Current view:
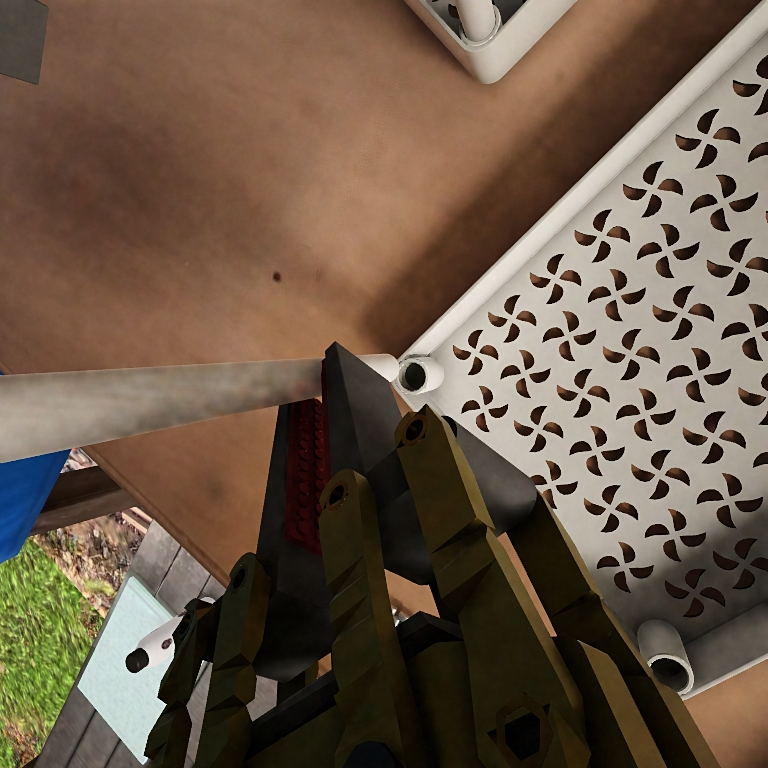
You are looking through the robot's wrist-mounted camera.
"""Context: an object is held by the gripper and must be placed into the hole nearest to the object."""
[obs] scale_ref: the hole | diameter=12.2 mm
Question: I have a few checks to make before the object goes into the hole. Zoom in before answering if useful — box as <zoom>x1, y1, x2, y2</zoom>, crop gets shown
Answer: <zoom>350, 330, 450, 430</zoom>
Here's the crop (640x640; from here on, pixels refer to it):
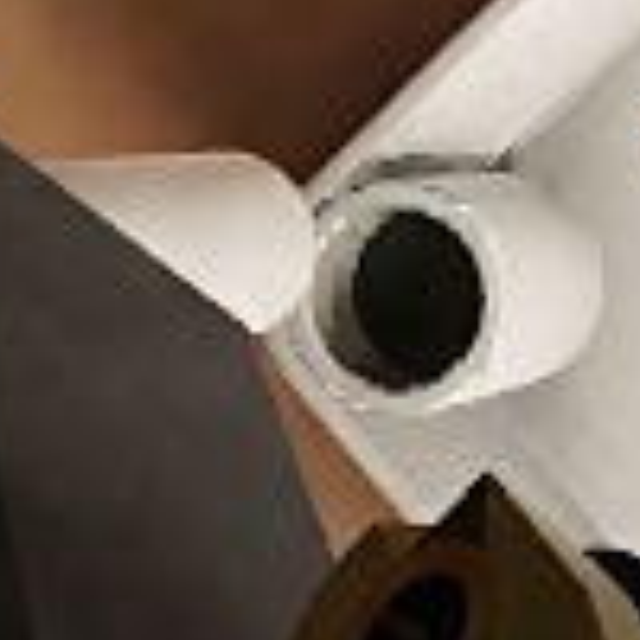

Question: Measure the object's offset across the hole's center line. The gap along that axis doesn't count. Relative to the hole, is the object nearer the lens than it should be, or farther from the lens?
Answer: Farther

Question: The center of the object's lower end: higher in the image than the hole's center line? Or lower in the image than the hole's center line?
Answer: Higher

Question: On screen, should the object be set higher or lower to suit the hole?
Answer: lower
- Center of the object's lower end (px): (229, 244)
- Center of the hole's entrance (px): (393, 297)
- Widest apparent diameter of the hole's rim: 183 px
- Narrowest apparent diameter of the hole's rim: 171 px
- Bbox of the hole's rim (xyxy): [307, 206, 480, 389]
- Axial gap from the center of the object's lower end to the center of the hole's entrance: 10.1 mm
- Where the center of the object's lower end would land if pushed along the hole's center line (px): (284, 238)
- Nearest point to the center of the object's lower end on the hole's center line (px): (342, 306)
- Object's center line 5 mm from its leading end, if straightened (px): (199, 247)
